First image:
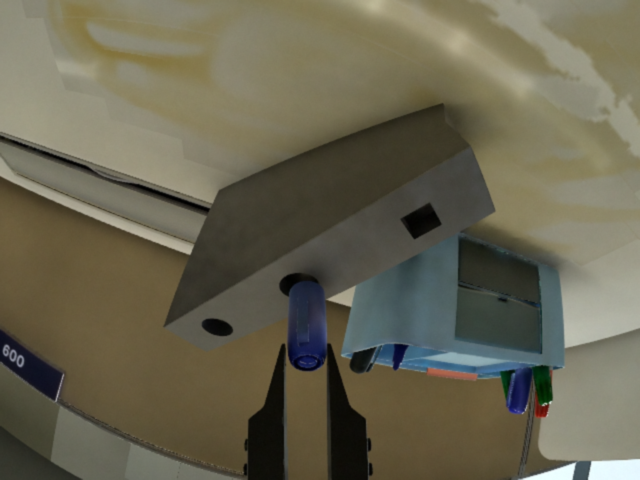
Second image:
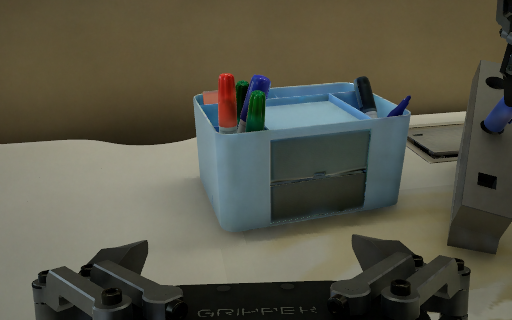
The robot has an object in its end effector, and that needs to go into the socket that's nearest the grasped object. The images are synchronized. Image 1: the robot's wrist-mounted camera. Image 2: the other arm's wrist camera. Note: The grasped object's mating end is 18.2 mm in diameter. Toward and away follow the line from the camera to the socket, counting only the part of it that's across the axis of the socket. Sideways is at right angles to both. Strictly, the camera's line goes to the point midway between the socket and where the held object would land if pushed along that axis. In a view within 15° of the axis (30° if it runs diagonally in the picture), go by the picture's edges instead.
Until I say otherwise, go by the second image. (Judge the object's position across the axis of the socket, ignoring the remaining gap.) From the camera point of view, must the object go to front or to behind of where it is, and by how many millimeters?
To behind, 4.6 mm
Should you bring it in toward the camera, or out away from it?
Out away from it
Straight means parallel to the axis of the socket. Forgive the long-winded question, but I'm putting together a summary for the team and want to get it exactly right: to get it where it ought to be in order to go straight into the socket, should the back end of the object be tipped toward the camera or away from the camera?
Away
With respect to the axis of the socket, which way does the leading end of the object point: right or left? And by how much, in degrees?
left, 9°
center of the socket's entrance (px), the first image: (299, 286)
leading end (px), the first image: (307, 293)
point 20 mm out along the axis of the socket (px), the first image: (298, 317)
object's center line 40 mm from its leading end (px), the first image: (307, 356)
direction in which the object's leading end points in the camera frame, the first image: [-0.03, -0.52, 0.86]
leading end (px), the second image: (493, 124)
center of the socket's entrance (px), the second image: (492, 126)
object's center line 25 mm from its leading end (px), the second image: (506, 108)
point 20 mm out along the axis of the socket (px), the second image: (500, 111)
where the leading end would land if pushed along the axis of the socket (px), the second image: (490, 129)
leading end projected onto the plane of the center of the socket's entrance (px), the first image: (307, 284)
